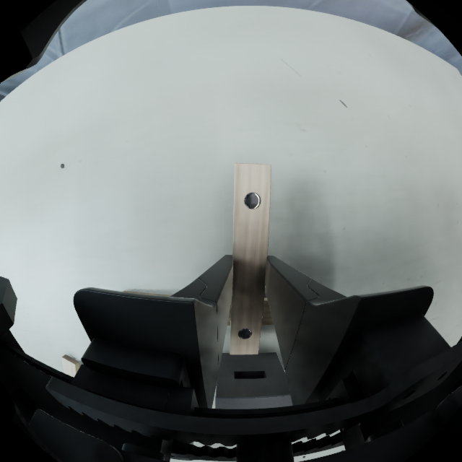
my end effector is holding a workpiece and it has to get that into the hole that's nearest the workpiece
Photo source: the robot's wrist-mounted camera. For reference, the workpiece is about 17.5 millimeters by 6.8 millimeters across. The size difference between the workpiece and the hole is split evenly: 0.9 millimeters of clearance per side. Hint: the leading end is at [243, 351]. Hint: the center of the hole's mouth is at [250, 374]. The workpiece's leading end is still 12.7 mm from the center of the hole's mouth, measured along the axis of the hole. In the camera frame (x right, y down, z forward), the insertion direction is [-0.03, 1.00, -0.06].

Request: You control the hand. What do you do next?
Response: Swing the workpiece's rear end 13° away from the viewer, pivoting on its leading end. Shift the workpiece 4.7 mm to the right and 8.4 mm toward the viewer. Then slide it straight in.
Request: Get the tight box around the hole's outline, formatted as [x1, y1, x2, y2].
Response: [234, 370, 266, 378]
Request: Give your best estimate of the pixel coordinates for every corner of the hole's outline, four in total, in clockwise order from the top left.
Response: [234, 371], [264, 370], [266, 378], [234, 378]
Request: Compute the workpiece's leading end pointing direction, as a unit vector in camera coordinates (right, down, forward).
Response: [-0.02, 0.99, 0.17]
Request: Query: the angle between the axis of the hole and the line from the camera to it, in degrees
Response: 55°
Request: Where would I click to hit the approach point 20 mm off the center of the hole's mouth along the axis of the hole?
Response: [251, 348]
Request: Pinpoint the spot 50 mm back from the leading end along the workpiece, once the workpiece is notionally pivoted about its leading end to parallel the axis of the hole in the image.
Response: [247, 274]
